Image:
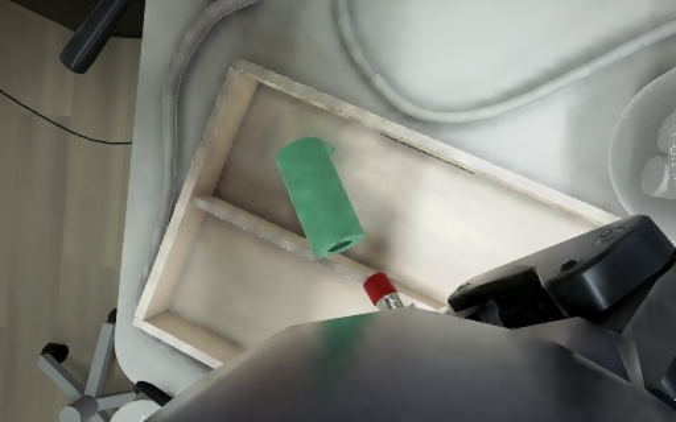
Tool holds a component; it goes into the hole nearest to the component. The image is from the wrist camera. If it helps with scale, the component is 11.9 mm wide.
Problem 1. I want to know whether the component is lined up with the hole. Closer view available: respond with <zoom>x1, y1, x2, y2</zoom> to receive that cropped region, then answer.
<zoom>300, 200, 450, 350</zoom>
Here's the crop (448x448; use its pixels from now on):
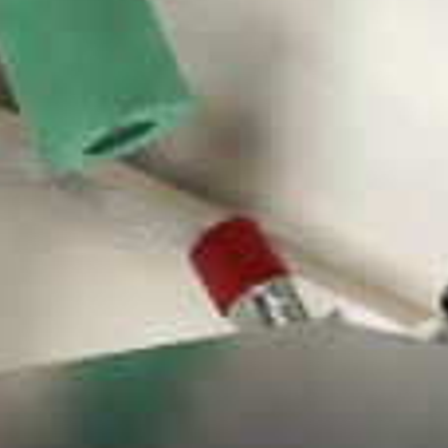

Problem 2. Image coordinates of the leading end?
[216, 232]

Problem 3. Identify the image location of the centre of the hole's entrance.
[120, 138]

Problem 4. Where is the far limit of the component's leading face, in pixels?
[222, 245]

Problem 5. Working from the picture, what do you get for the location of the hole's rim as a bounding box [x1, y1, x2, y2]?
[84, 120, 156, 155]

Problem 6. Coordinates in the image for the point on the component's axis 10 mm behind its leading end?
[252, 288]

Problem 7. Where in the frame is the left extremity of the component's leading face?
[183, 252]

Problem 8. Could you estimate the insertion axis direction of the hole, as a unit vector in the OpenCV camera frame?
[-0.38, -0.88, 0.29]

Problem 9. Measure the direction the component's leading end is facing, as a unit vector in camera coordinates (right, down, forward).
[-0.47, -0.72, 0.52]

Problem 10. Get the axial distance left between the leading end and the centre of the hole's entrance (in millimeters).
22.6 mm

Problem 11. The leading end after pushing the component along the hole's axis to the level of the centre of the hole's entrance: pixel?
[157, 96]

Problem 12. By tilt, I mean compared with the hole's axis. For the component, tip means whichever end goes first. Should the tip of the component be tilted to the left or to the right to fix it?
The tip should be tilted to the right.

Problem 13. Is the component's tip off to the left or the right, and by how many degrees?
The left, 8°

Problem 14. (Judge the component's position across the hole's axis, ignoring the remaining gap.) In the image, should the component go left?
Yes

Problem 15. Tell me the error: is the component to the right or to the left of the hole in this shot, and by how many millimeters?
To the right, 8.1 millimeters

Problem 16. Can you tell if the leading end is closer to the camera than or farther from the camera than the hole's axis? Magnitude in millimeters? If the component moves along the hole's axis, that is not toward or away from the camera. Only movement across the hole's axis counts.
Hard to tell from this view: somewhere between 26.0 mm closer and 13.0 mm closer. I'd look again from closer, or from another side.

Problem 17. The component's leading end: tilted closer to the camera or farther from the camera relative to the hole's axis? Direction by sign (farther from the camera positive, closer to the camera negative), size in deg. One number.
15

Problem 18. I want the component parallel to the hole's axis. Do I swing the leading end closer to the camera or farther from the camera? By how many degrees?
closer, 15°
